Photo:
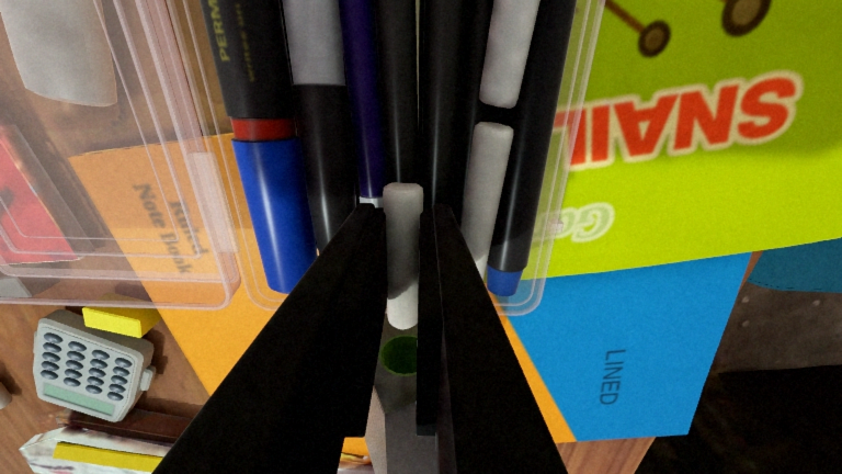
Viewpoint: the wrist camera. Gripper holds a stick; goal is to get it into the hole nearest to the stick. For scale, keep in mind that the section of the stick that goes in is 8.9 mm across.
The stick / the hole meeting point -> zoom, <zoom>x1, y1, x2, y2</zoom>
<zoom>270, 170, 520, 420</zoom>
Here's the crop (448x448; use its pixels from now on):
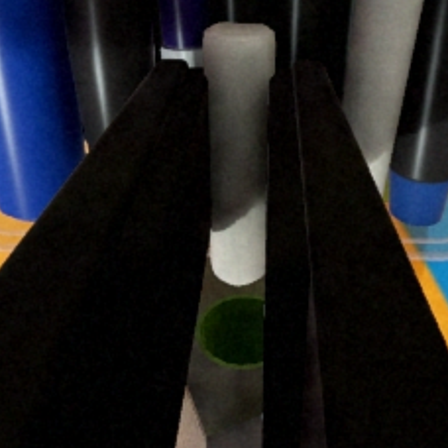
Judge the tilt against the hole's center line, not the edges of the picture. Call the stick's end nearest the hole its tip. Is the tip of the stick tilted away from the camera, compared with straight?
No
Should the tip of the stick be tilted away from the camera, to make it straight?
Yes
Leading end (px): (240, 270)
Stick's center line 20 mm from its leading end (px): (239, 147)
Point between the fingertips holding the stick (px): (240, 141)
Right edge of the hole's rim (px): (288, 327)
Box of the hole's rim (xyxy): [200, 297, 287, 364]
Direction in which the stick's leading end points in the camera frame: [-0.02, 0.93, 0.37]
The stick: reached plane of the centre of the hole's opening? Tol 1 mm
No
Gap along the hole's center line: 11.1 mm
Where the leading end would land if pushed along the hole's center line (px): (240, 326)
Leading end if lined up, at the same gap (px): (244, 272)
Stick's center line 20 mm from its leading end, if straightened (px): (239, 151)
